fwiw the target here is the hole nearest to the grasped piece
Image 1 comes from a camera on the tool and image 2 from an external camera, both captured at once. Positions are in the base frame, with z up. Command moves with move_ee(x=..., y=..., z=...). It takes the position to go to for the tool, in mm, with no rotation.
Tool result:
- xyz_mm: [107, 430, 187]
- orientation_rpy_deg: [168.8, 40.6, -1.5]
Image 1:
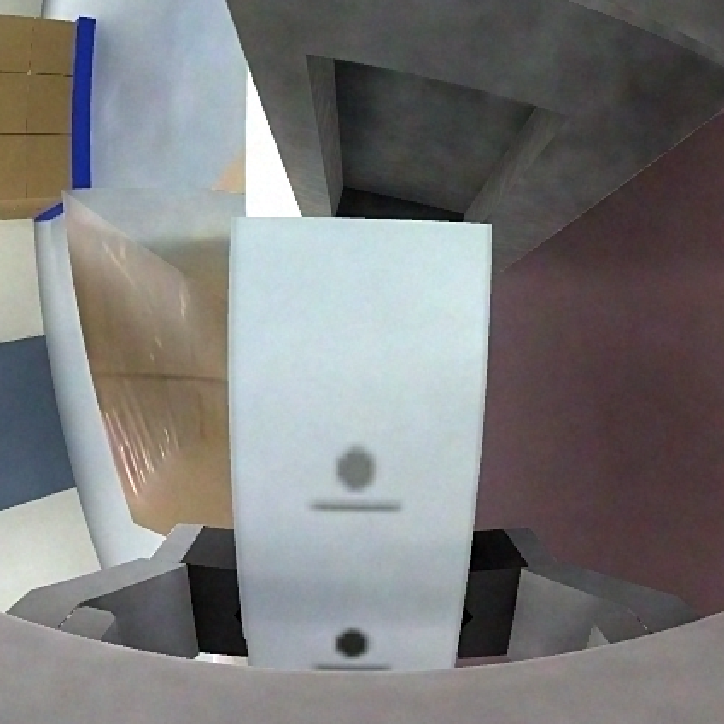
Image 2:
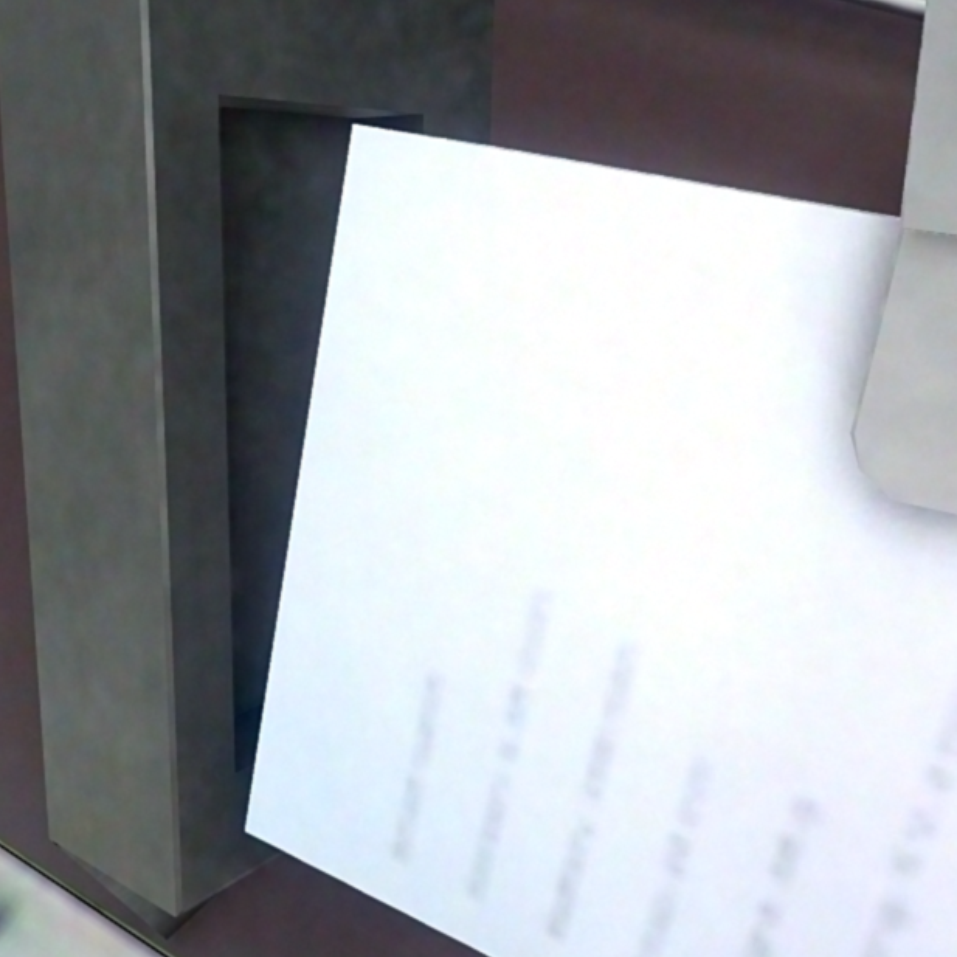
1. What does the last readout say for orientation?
[168.8, 40.6, -1.5]
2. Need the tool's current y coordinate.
430 mm
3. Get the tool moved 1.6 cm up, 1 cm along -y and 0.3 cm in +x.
move_ee(x=110, y=420, z=203)
